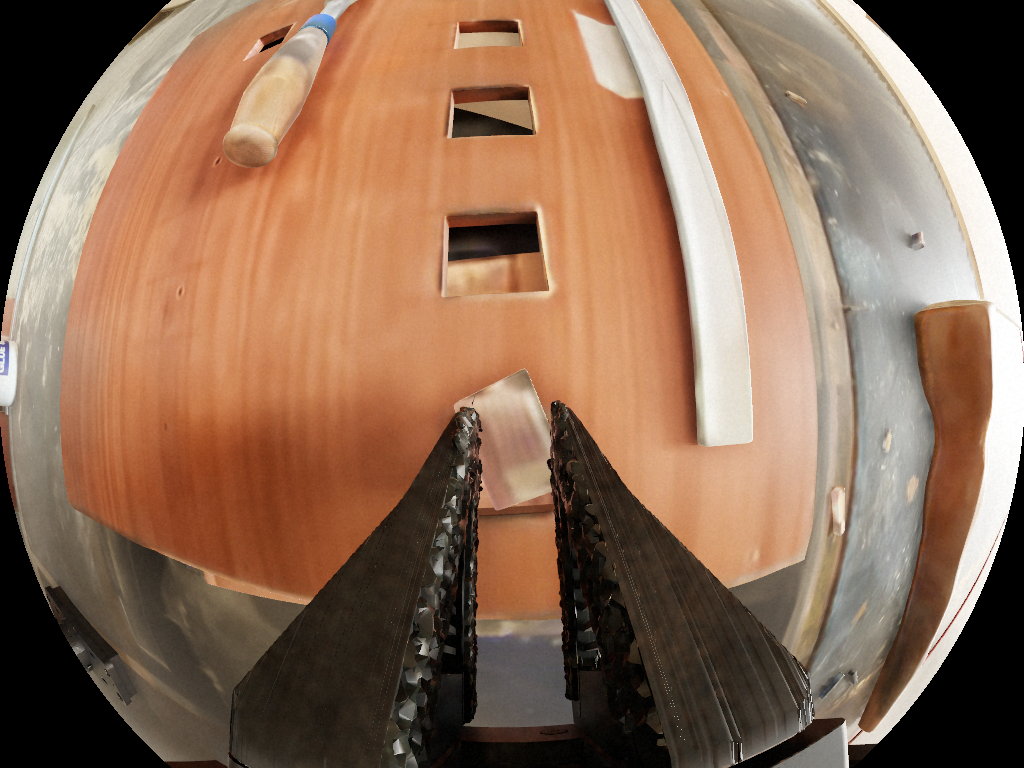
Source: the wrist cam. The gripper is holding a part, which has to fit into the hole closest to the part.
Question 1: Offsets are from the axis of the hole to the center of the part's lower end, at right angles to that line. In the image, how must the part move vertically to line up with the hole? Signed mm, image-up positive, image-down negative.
-10 mm
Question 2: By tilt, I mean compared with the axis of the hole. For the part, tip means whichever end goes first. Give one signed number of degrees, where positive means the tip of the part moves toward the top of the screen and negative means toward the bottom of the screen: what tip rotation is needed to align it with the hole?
-7
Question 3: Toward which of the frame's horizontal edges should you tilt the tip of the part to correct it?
Toward the bottom edge
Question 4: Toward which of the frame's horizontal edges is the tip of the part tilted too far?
Toward the top edge
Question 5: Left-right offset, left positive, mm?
-3 mm
